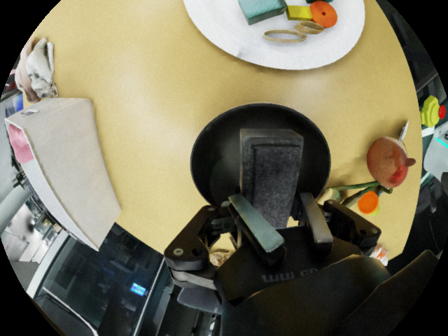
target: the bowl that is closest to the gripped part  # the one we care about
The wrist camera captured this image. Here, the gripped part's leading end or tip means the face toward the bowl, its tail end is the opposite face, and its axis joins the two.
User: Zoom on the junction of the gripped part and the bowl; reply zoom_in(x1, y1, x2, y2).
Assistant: zoom_in(140, 80, 370, 310)
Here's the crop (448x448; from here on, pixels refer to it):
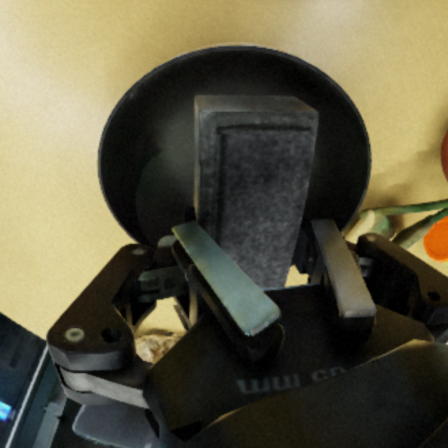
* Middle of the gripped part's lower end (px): (238, 208)
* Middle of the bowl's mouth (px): (234, 191)
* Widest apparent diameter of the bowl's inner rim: 266 px
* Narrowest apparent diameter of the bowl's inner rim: 223 px
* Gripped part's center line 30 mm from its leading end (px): (249, 241)
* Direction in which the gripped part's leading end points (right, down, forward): [0.03, -0.43, 0.90]
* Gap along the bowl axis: 16 mm
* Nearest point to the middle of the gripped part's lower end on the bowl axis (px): (234, 209)
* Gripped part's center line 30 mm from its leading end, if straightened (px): (238, 249)

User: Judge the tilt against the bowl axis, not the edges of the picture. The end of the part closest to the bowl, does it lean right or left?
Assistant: It leans left.

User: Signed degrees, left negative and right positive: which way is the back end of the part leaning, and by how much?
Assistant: +9°

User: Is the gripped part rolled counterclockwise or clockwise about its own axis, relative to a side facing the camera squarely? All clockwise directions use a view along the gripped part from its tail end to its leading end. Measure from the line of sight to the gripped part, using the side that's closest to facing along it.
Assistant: Clockwise

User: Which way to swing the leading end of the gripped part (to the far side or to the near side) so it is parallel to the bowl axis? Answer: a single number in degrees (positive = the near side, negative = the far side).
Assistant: 9

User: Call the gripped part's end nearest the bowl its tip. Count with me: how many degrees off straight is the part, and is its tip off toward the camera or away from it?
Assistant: 9 degrees, away from the camera.

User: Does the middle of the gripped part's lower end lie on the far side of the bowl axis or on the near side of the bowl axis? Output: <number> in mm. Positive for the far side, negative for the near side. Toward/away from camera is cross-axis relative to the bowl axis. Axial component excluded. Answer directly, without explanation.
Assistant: -1
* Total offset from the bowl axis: 2 mm
